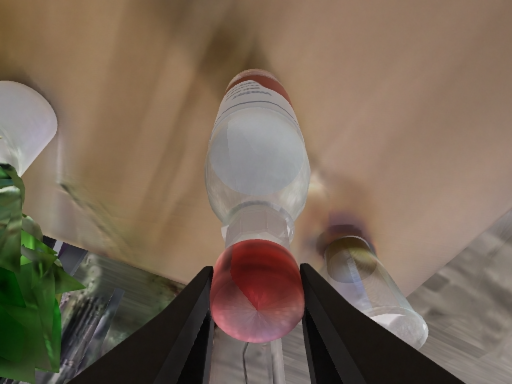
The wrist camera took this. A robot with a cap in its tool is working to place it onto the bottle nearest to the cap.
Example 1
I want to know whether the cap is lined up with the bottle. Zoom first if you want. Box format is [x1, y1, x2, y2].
[180, 190, 320, 330]
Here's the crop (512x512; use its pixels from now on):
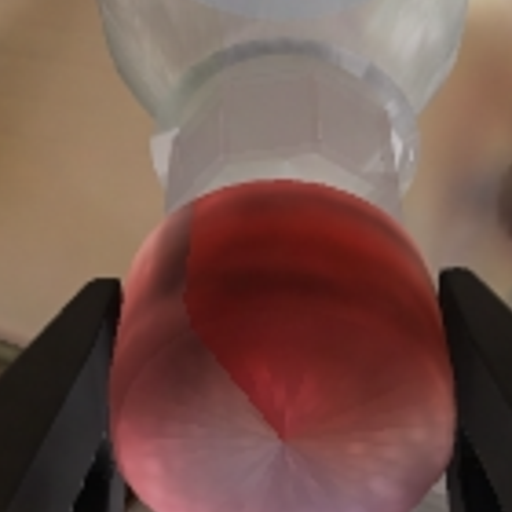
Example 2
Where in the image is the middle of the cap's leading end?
x=280, y=313
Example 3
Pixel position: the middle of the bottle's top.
x=286, y=238
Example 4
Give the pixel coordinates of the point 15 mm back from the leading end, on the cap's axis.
x=284, y=423
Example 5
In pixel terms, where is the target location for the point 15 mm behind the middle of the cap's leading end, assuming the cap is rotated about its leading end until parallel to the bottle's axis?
x=282, y=438
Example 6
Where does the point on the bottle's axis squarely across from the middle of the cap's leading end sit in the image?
x=287, y=302
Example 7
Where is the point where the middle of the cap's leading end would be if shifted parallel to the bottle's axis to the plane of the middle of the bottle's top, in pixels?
x=279, y=249
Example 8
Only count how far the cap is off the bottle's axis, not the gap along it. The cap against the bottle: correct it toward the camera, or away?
toward the camera
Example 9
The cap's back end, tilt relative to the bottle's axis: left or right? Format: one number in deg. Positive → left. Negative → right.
-1
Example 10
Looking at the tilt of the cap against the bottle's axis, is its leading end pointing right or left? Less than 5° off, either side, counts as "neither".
neither
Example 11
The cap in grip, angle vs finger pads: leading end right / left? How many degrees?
left, 1°
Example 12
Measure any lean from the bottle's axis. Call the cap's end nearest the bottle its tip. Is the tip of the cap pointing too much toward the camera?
No
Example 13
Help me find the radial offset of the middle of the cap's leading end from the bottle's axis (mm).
1.7 mm
